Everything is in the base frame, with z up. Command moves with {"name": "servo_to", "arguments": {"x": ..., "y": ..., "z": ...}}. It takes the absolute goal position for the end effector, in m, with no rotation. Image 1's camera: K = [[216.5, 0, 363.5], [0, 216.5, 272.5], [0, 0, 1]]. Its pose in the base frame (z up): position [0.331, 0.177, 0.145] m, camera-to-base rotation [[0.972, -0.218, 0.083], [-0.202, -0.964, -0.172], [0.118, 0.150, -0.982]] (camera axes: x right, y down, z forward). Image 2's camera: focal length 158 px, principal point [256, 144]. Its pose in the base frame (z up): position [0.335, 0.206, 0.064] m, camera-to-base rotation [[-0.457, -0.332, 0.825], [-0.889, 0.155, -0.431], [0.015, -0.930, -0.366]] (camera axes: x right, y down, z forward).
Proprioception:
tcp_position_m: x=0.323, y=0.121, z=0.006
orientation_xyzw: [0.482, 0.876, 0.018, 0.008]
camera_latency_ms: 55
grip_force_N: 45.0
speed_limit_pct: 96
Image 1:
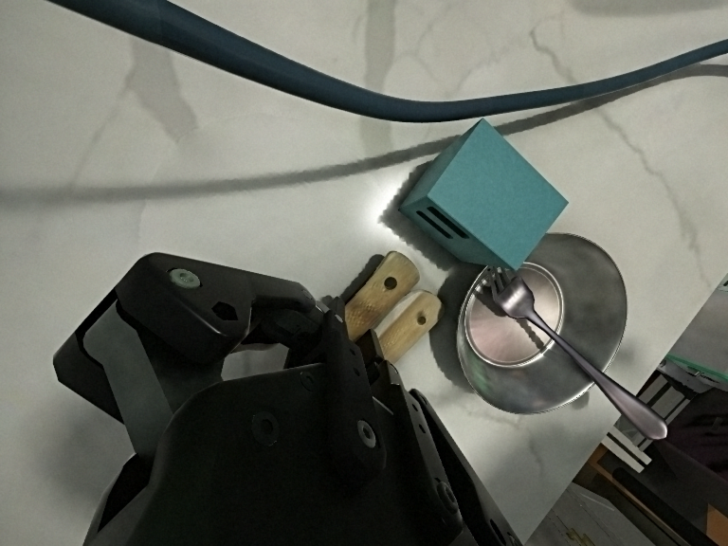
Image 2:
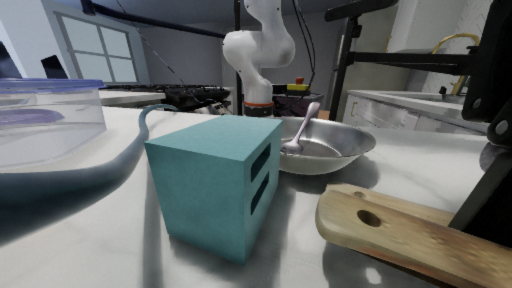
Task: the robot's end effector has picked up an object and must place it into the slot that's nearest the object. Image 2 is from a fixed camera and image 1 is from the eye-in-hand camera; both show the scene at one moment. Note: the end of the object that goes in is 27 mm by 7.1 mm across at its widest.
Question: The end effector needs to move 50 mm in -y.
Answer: {"name": "servo_to", "arguments": {"x": 0.323, "y": 0.071, "z": 0.006}}
